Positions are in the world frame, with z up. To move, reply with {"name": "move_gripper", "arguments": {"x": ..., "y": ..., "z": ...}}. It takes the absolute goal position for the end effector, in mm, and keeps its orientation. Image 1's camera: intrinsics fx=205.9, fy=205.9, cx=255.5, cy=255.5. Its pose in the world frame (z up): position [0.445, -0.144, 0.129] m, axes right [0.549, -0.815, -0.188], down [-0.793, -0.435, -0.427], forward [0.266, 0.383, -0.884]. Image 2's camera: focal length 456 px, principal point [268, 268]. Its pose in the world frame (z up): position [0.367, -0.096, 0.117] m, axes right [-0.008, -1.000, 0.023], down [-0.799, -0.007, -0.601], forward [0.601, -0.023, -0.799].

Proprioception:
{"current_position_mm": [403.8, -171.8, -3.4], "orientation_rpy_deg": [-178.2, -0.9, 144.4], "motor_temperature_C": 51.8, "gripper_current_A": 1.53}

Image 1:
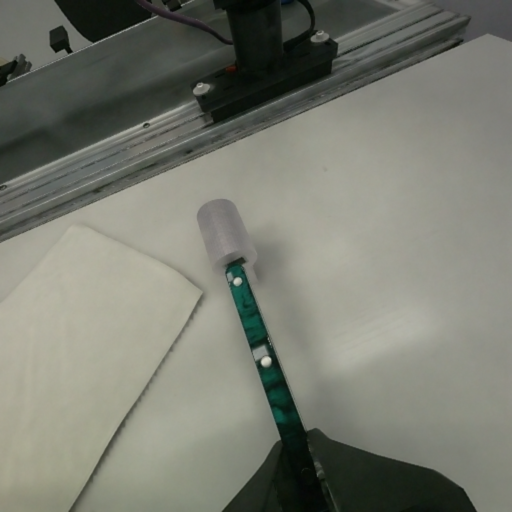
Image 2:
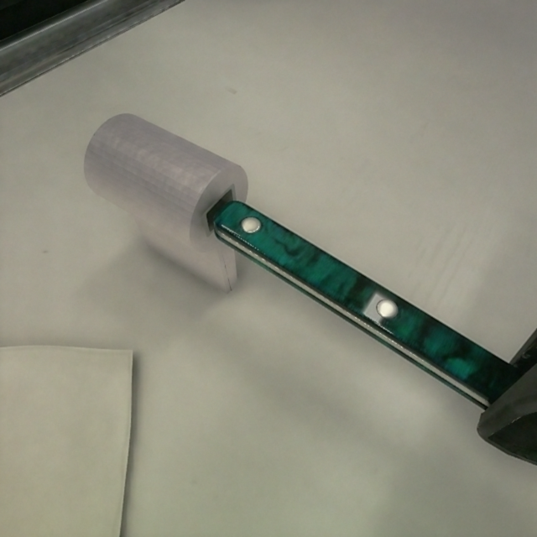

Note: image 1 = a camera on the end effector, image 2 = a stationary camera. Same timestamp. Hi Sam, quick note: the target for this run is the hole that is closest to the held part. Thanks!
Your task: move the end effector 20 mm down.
{"name": "move_gripper", "arguments": {"x": 403.8, "y": -171.8, "z": -23.4}}
